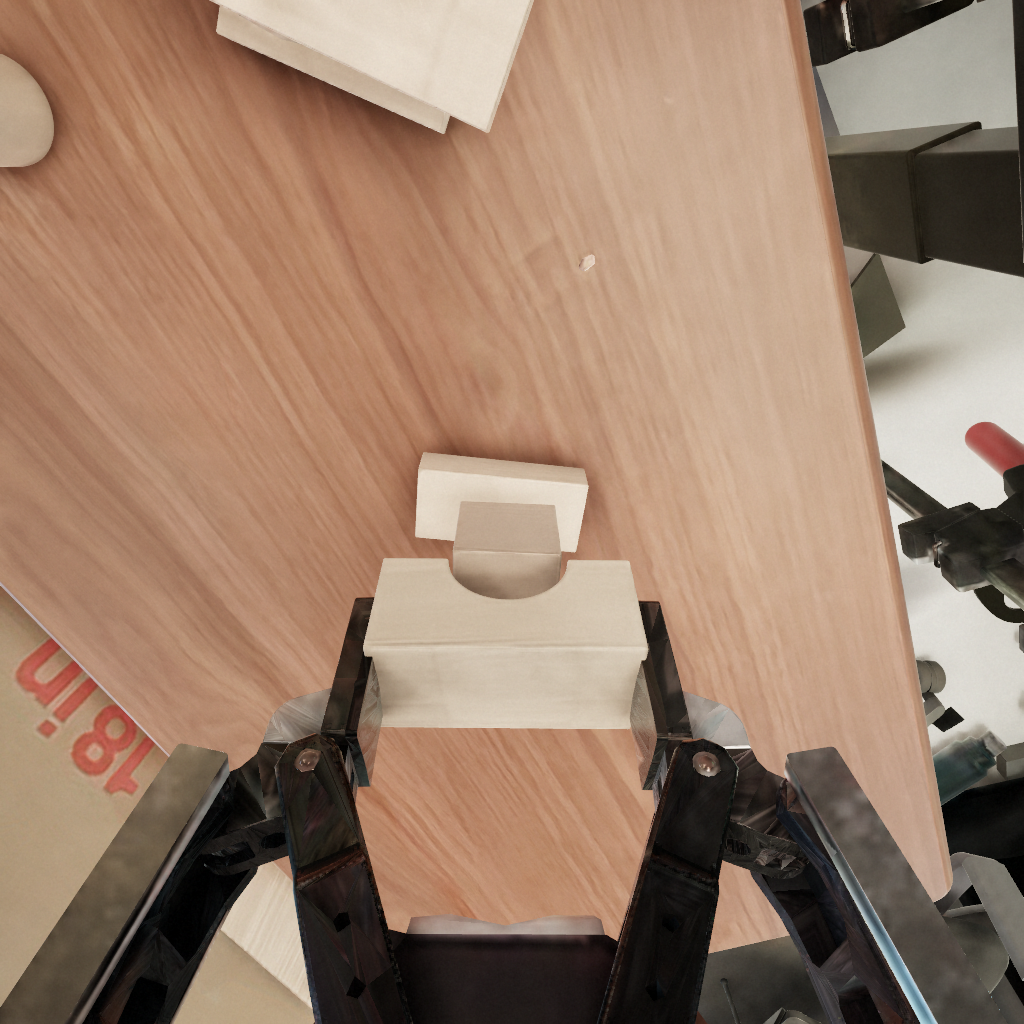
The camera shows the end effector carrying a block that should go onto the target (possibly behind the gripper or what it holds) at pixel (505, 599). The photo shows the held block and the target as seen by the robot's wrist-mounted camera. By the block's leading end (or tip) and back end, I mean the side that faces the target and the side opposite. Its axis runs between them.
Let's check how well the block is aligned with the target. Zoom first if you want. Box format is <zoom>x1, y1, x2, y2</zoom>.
<zoom>340, 450, 690, 800</zoom>
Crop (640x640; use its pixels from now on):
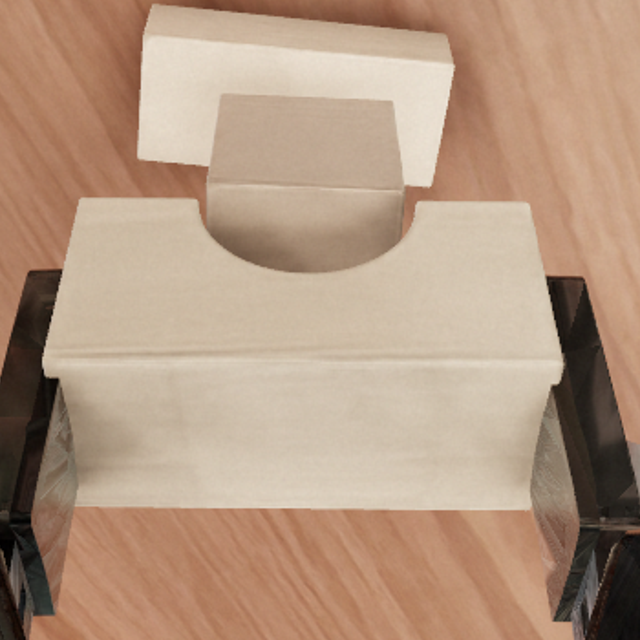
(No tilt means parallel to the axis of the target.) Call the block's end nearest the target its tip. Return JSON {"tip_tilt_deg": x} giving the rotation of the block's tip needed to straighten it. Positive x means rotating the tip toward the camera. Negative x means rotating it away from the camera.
{"tip_tilt_deg": -9}
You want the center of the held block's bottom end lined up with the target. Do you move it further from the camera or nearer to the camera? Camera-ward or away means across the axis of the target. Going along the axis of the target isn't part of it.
further
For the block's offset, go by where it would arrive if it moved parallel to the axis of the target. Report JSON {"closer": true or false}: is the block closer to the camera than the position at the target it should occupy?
{"closer": true}
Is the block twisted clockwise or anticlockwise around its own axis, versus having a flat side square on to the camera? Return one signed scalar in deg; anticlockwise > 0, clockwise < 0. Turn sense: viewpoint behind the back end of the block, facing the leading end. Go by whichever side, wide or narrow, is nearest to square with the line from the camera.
0
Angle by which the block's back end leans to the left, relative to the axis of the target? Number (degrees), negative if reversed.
0
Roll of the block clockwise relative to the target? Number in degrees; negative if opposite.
-1
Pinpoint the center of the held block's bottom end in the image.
(303,274)
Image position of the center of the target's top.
(302,273)
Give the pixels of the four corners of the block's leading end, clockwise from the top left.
(79,194), (529,199), (504,344), (99,341)
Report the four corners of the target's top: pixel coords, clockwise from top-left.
(203,184), (408,191), (392,355), (203,349)
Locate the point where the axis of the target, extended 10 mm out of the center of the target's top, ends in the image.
(301,315)
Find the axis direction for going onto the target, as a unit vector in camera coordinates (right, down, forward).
[0.00, -0.47, 0.88]
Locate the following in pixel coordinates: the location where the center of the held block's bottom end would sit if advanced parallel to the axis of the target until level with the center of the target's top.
(304,246)
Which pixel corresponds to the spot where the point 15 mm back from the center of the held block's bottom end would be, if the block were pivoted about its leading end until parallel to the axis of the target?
(303,341)
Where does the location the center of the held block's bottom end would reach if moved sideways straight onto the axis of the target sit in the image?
(301,301)
